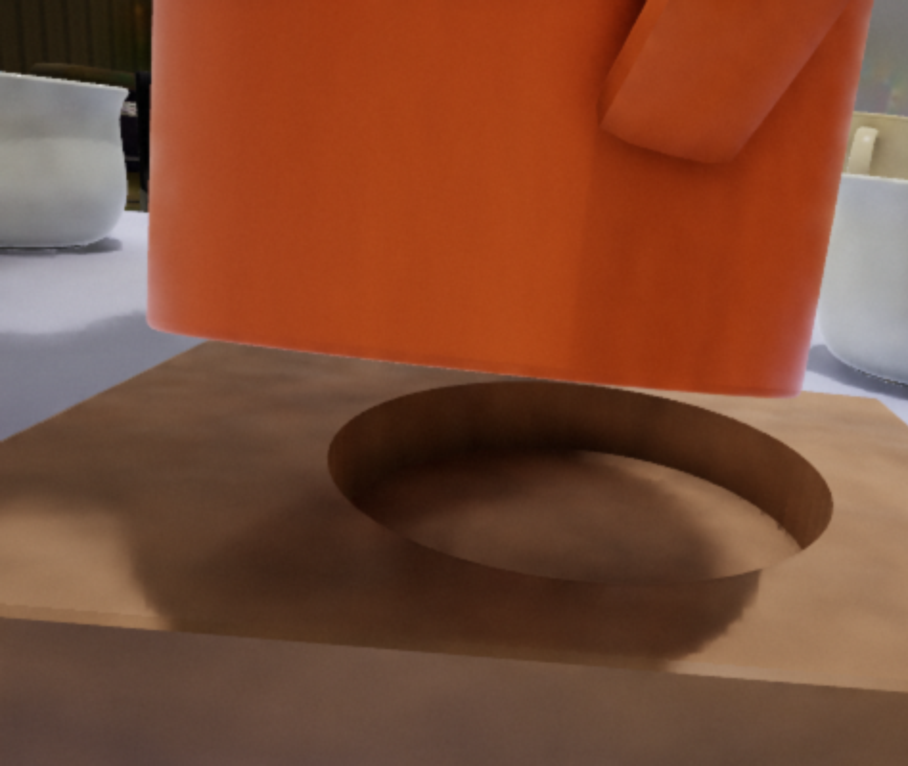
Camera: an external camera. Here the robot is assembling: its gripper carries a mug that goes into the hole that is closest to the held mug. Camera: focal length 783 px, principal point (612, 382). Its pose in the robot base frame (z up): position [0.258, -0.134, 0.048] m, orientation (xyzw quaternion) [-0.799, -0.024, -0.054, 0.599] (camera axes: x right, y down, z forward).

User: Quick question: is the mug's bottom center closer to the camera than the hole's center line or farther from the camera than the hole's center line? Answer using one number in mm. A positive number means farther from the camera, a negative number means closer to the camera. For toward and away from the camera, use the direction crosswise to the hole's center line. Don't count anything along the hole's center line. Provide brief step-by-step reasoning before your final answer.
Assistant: Bottom at (494, 362), hole at (585, 453)
Gap along the axis ≈ 18.1 mm
Pushed straight in, it lands at (482, 508)
Its miss has a component of 62.5 px closer to the camera
Scale that way ≈ 3.04 px/mm
Offset = 62.5 / 3.04 = 20.6 mm
Answer: -20.6
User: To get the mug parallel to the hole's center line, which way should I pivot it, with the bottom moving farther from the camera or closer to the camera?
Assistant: farther
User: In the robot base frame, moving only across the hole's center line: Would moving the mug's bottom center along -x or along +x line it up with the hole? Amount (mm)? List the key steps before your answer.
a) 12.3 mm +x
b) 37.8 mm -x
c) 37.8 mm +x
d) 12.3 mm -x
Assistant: Move right ≈ 12.7 mm, along [1.00, 0.02, 0.00]
Move farther from the camera ≈ 20.6 mm, along [-0.02, 1.00, 0.00]
x: 12.7 × 1.0 + 20.6 × -0.02 = 12.3 mm
Answer: a
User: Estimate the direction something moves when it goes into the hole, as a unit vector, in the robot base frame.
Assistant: [0.00, 0.00, -1.00]
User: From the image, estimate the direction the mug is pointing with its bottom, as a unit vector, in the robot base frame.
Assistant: [-0.01, -0.25, -0.97]
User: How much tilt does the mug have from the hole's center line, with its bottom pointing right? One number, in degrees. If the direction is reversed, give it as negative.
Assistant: -1
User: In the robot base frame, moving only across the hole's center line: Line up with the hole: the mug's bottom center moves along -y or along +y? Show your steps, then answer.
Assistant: Move right ≈ 12.7 mm, along [1.00, 0.02, 0.00]
Move farther from the camera ≈ 20.6 mm, along [-0.02, 1.00, 0.00]
y: 12.7 × 0.02 + 20.6 × 1.0 = 20.9 mm
Answer: +y
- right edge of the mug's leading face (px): (786, 395)
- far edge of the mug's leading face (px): (509, 359)
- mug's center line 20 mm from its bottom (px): (512, 186)
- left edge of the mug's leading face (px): (182, 328)
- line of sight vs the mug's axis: 89°
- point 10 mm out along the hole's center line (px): (592, 388)
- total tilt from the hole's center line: 14°
